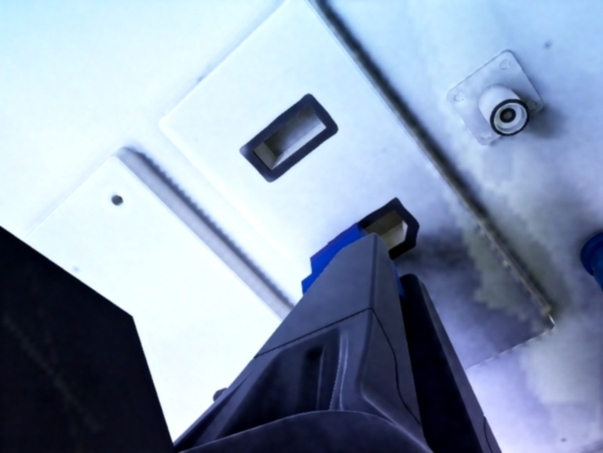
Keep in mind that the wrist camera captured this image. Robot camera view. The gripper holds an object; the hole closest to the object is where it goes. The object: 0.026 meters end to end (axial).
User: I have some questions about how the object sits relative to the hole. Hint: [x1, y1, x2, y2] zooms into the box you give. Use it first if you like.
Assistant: [240, 150, 440, 350]
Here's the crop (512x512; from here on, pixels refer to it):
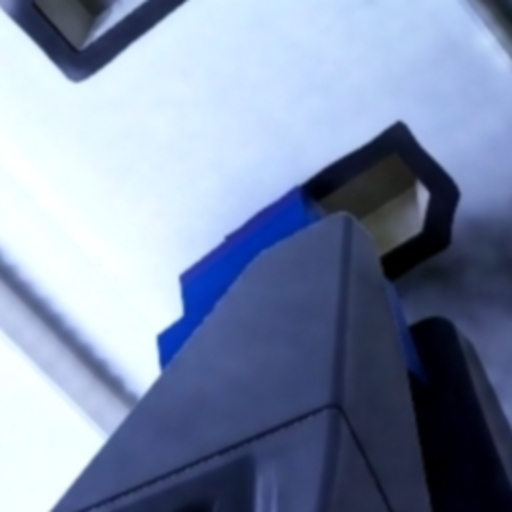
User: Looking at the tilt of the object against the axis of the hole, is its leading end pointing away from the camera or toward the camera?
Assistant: Toward
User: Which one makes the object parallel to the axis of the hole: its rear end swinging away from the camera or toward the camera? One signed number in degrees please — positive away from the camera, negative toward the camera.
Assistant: -4
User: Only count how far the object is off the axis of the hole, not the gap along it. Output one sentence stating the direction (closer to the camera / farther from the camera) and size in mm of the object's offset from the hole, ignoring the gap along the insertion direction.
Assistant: The object is 1.4 mm farther from the camera.
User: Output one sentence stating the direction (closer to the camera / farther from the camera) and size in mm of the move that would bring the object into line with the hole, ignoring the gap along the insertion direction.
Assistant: Move it 1.4 mm closer to the camera.
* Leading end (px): [261, 253]
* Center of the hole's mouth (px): [351, 230]
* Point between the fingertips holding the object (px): [345, 286]
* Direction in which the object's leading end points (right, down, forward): [-0.06, -0.54, 0.84]
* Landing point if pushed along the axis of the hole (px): [262, 238]
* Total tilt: 11 degrees
